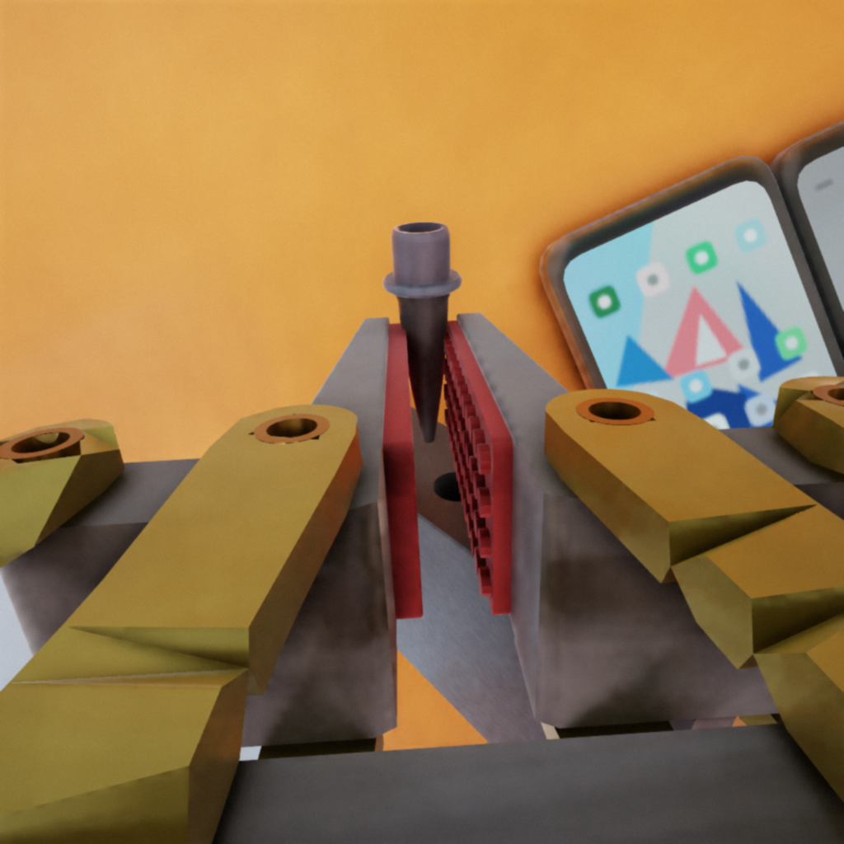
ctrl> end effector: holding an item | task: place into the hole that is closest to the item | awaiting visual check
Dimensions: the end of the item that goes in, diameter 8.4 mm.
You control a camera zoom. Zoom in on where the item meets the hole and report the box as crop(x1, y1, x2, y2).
crop(320, 290, 580, 550)
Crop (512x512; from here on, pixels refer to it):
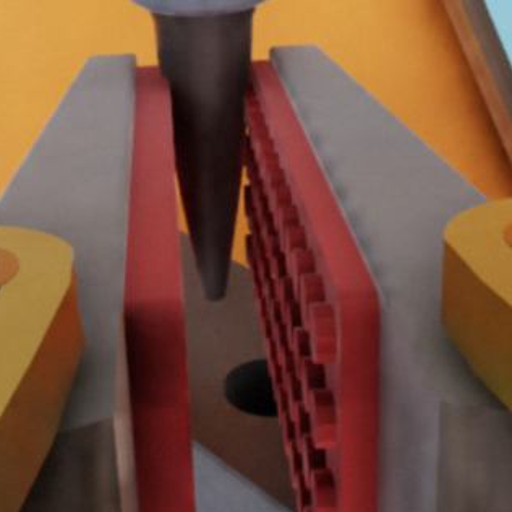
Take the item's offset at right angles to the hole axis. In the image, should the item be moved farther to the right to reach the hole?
Yes
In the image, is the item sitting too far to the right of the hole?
No
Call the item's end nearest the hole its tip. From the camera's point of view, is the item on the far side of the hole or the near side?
The far side
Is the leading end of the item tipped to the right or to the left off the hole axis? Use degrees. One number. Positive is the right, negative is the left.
1
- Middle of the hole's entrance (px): (270,386)
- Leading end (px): (214,297)
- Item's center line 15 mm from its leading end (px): (209,165)
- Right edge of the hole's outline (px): (318,386)
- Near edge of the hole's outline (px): (271,417)
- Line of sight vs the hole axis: 53 degrees
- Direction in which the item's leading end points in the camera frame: [0.04, 0.86, 0.51]
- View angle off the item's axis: 57 degrees
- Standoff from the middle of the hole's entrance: 9 mm
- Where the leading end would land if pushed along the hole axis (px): (216,366)
